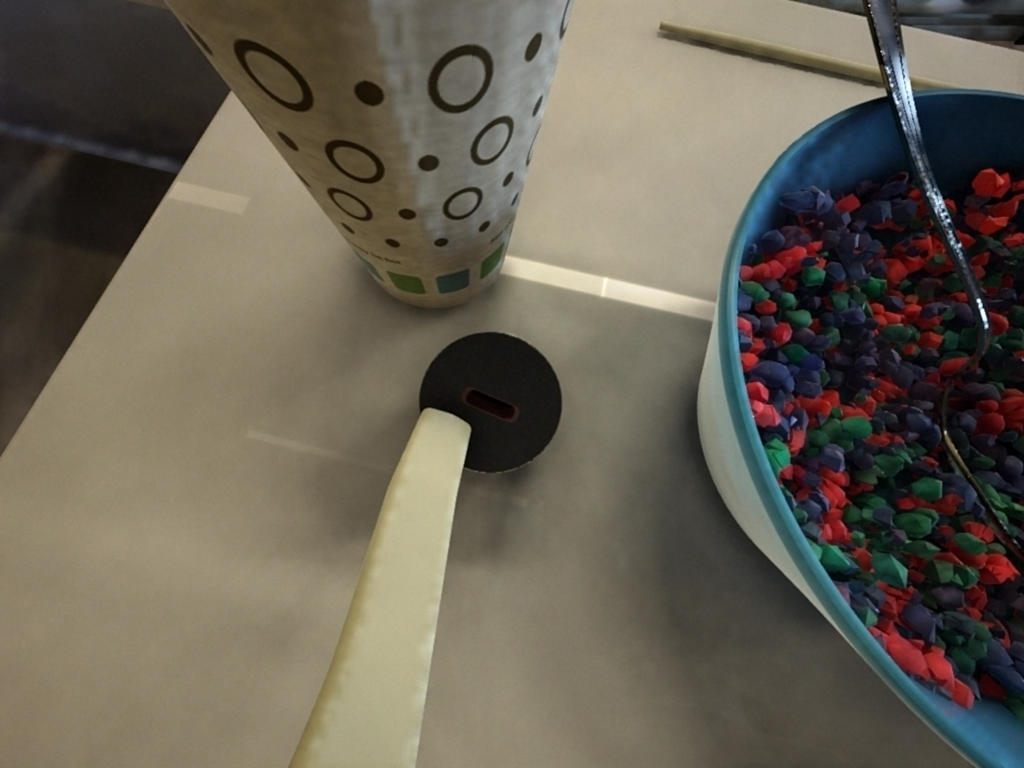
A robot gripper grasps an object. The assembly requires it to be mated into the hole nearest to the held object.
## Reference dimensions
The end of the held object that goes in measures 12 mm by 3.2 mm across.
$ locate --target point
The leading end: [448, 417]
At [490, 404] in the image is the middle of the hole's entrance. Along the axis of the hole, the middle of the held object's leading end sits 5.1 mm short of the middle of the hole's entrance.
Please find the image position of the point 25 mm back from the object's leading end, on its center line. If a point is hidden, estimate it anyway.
[426, 472]
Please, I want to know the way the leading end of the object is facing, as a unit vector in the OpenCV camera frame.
[0.00, -0.30, 0.95]
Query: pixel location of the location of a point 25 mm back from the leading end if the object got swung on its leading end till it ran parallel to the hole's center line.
[424, 450]
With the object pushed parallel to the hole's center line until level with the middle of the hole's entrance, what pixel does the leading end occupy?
[451, 413]
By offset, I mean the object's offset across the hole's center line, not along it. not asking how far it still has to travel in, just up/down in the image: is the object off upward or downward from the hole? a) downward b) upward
a
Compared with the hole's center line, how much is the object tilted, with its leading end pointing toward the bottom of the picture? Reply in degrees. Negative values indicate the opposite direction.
-9.5
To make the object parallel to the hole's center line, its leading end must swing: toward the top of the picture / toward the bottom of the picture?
Down
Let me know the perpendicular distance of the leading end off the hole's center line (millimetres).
10.0
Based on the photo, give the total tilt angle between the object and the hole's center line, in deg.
9.6
